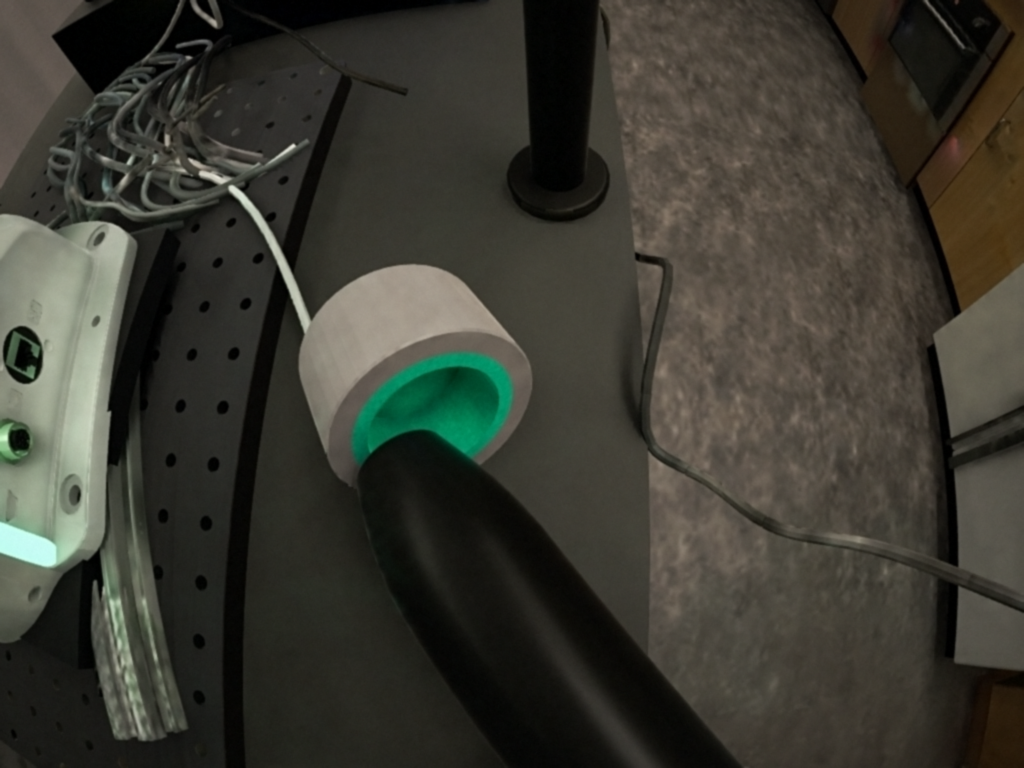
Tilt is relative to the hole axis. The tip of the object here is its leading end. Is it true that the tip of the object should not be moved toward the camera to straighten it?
Yes

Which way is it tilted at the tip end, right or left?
left

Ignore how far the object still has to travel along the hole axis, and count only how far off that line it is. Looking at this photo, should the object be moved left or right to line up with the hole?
It should be moved right.

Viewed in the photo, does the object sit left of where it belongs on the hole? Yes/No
Yes

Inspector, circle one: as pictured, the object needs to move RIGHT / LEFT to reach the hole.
Right
